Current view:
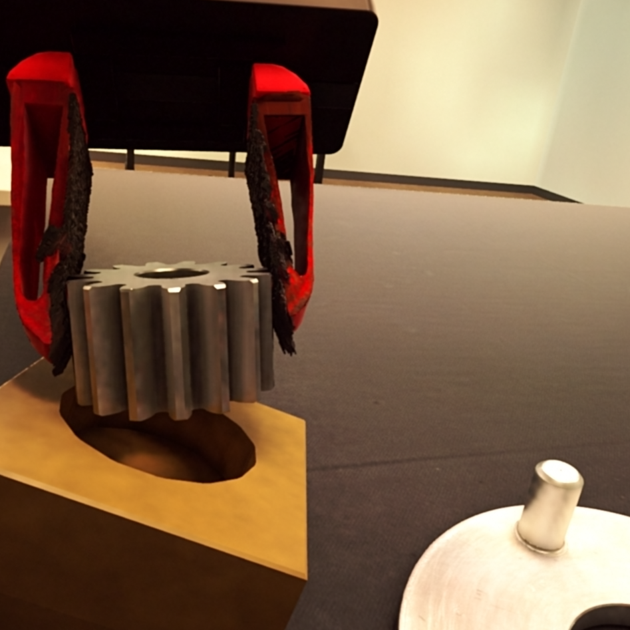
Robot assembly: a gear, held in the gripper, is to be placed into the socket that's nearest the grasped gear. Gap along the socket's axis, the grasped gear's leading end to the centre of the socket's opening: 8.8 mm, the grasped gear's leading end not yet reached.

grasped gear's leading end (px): (178, 386)
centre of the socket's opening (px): (162, 425)
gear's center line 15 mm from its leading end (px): (174, 320)
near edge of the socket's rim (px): (144, 473)
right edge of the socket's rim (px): (257, 456)
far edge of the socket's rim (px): (176, 390)
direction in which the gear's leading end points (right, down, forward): [0.01, 0.98, 0.21]
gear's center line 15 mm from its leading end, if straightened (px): (201, 325)
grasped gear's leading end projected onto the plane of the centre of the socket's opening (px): (165, 421)
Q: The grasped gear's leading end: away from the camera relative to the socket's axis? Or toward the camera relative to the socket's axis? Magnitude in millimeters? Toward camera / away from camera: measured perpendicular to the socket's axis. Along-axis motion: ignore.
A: 2.2 mm away
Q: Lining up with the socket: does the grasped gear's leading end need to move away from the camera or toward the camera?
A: toward
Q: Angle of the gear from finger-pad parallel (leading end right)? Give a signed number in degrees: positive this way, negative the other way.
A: 0
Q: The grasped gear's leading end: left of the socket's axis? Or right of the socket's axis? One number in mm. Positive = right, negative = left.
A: 0.2
